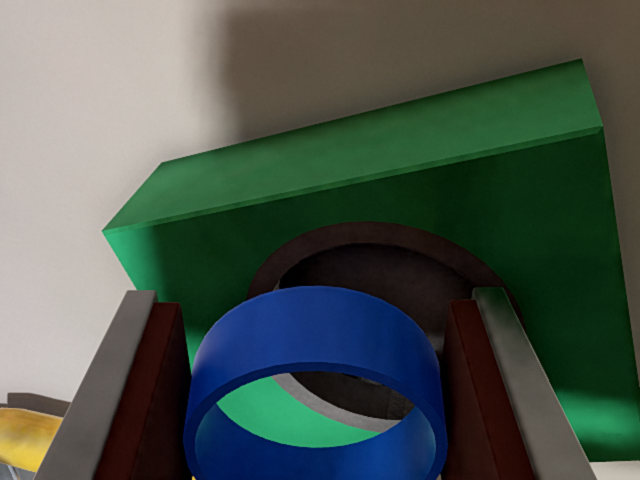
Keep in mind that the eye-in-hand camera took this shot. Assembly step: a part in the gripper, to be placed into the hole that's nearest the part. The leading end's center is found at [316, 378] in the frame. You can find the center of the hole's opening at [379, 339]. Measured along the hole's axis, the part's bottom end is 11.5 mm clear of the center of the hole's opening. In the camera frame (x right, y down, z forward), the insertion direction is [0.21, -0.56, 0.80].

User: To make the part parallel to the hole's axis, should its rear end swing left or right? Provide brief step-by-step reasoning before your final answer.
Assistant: Leading end at [316, 378]
10 mm back along its center line: [315, 439]
If it were straight, that would be at [298, 437]
The difference has a component of 16.9 px right
At about 8.13 px/mm, that's 16.9 / 8.13 = 2.1 mm
Its rear end leans asin(2.1 / 10) = 12° that way, so its leading end points left
So: left

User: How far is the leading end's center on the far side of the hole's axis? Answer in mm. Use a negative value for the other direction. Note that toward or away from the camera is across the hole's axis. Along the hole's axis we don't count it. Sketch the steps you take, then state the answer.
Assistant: Leading end at [316, 378], hole at [379, 339]
Gap along the axis ≈ 11.5 mm
Pushed straight in, it lands at [333, 322]
Its miss has a component of 5.4 px towards the camera
Scale that way ≈ 4.89 px/mm
Offset = 5.4 / 4.89 = 1.1 mm
So: -1.1

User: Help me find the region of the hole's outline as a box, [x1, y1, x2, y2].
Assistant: [266, 243, 501, 420]

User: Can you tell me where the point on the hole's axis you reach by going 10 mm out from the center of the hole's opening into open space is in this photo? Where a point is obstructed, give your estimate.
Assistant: [369, 389]

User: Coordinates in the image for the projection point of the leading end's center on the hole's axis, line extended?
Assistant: [367, 398]
